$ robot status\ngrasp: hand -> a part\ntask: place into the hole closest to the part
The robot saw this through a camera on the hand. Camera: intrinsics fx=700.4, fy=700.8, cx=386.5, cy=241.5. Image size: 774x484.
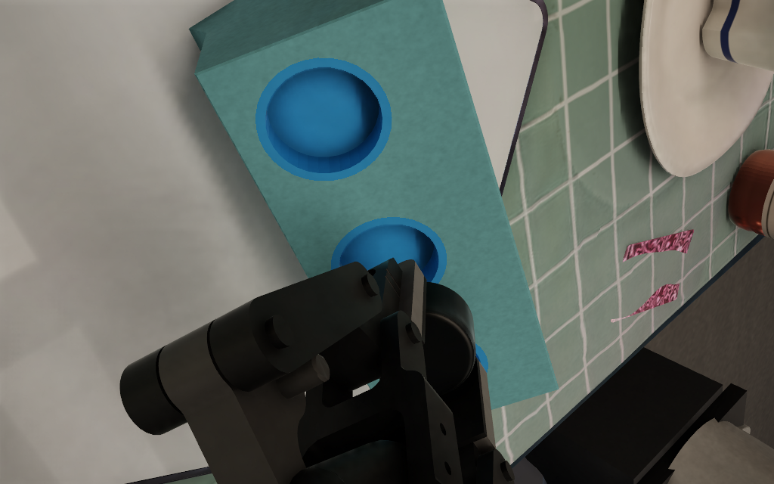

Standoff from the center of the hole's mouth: 30.8 mm
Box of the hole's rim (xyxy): [339, 224, 438, 303]
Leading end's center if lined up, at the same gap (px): (399, 328)
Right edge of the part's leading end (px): (473, 319)
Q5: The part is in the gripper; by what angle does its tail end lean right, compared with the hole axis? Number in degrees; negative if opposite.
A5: -6.8
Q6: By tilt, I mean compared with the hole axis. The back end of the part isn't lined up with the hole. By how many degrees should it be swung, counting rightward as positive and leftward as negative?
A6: +6.8°
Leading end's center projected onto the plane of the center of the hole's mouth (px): (409, 262)
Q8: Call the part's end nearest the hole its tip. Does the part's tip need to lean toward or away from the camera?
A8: It needs to lean toward the camera.
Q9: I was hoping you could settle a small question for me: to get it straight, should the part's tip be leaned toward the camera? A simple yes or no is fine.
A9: Yes
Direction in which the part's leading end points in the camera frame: [0.05, -0.43, 0.90]
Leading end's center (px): (422, 325)
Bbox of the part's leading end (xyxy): [371, 281, 473, 367]
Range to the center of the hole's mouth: 23.5 cm
